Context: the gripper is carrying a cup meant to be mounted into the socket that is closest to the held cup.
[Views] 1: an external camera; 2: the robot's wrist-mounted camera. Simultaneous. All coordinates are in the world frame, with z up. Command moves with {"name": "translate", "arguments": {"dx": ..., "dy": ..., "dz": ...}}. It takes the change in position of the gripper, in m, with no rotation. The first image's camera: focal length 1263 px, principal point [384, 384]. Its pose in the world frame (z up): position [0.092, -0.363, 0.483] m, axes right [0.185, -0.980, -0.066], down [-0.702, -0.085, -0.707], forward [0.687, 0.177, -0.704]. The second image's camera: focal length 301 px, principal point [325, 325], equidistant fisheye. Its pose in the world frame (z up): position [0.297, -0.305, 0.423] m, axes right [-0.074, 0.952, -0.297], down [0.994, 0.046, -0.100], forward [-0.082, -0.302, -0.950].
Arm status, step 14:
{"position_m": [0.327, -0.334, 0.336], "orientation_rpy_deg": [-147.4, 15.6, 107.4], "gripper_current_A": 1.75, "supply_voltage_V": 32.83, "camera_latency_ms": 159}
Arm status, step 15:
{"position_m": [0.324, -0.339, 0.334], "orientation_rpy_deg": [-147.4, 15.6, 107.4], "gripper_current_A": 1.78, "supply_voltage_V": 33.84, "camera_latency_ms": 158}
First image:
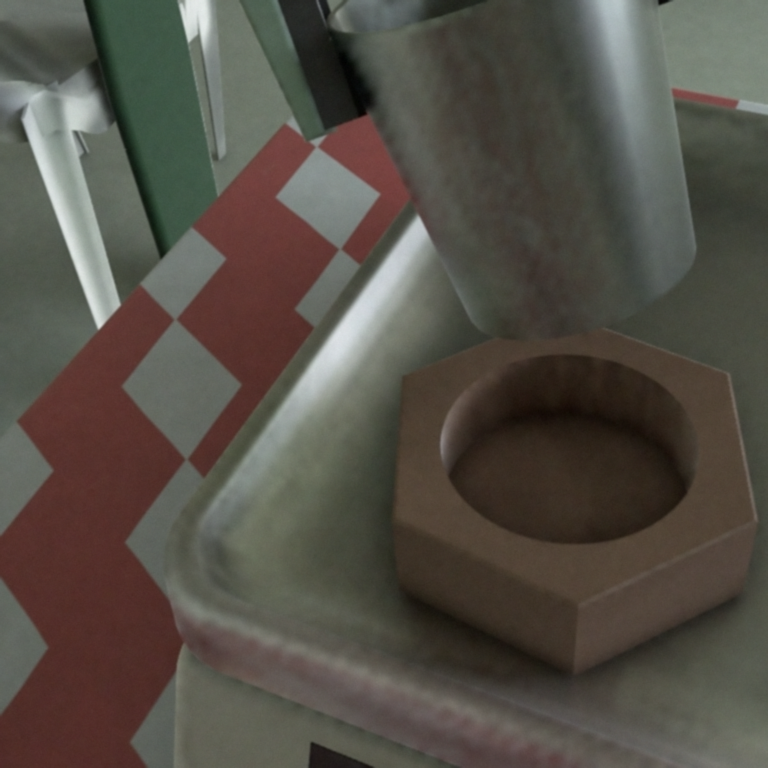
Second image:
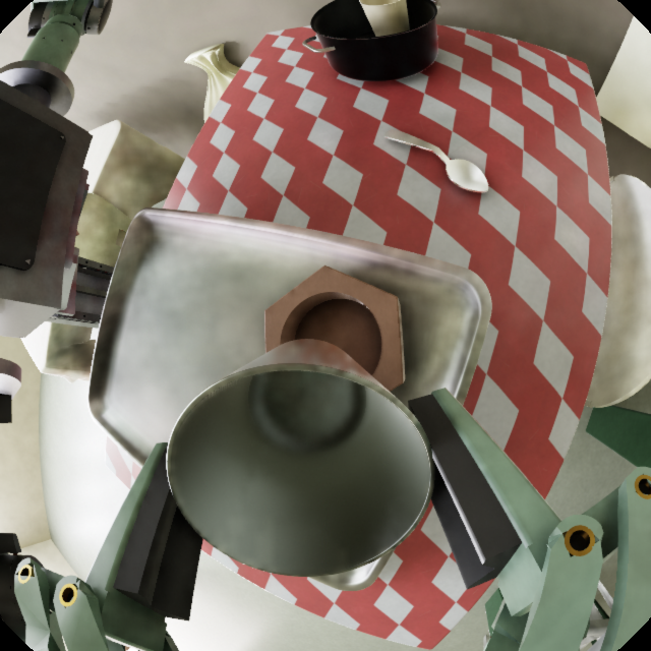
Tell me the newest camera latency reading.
158 ms

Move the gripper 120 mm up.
{"name": "translate", "arguments": {"dx": 0.000, "dy": 0.000, "dz": 0.120}}

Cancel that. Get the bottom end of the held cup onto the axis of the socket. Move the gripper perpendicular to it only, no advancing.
{"name": "translate", "arguments": {"dx": -0.025, "dy": -0.001, "dz": 0.000}}
